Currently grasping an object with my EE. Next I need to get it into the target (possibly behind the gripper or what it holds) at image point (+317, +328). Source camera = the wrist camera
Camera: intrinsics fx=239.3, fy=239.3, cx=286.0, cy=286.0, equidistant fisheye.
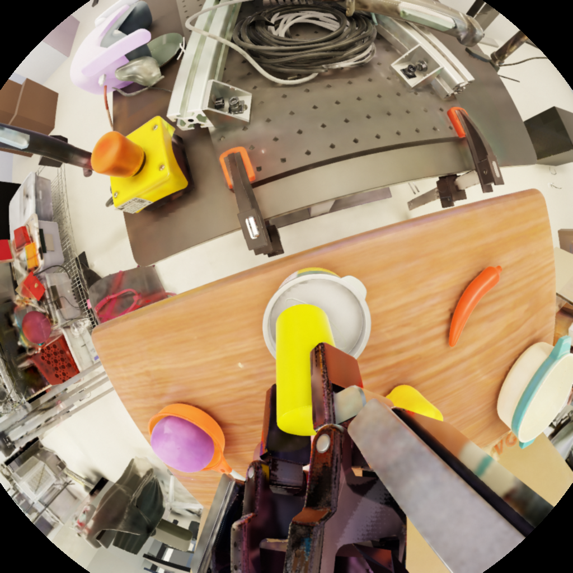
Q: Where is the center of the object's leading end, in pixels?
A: (302, 324)

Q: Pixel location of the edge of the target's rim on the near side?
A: (313, 279)

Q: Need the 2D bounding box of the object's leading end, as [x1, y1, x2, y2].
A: [275, 303, 328, 342]

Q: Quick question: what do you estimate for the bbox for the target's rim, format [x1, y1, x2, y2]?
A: [268, 279, 365, 372]

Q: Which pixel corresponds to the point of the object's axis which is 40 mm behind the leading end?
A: (309, 384)

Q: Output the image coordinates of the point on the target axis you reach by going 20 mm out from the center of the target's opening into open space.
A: (319, 341)

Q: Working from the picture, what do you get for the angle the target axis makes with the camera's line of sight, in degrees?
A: 19°

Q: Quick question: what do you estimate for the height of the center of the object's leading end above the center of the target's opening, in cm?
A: 0.7 cm

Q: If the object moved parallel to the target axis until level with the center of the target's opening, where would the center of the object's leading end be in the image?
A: (302, 321)

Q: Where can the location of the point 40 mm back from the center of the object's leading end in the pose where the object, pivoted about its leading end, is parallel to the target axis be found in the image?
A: (301, 355)

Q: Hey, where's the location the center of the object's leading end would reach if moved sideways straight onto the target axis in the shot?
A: (318, 332)

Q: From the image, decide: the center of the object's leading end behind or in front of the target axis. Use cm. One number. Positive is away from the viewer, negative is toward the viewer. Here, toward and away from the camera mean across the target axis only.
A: -0.6

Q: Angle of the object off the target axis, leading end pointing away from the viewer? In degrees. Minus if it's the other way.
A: -24

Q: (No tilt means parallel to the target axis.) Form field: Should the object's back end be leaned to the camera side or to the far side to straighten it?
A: The back end should be leaned 24° to the camera side.

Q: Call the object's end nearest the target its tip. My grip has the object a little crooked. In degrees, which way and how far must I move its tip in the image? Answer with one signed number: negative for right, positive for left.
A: -3°

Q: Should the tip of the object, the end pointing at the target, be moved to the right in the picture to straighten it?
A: Yes

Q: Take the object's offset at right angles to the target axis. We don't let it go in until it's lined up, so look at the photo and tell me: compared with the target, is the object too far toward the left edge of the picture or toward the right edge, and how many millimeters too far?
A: Toward the left edge, 8 mm

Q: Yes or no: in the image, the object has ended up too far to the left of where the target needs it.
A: Yes
